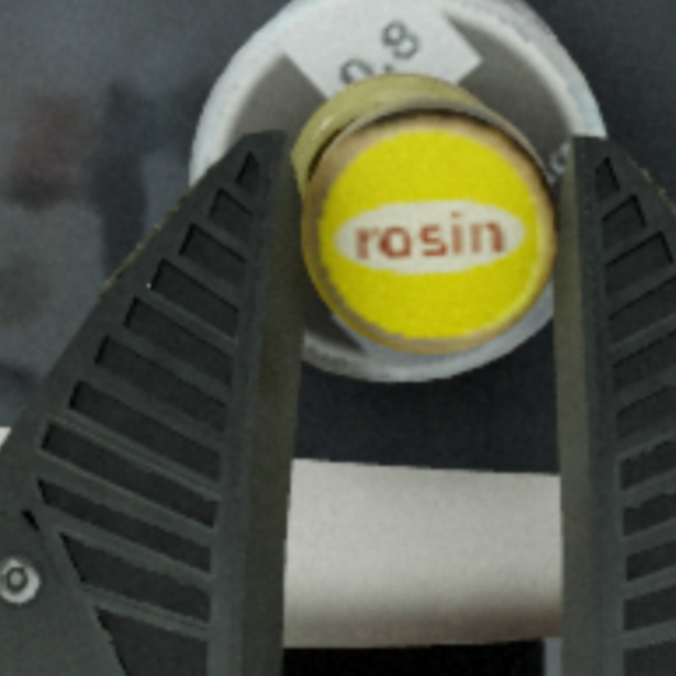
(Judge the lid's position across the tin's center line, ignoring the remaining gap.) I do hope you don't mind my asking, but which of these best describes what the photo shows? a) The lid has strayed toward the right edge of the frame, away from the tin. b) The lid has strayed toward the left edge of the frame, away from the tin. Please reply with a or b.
a
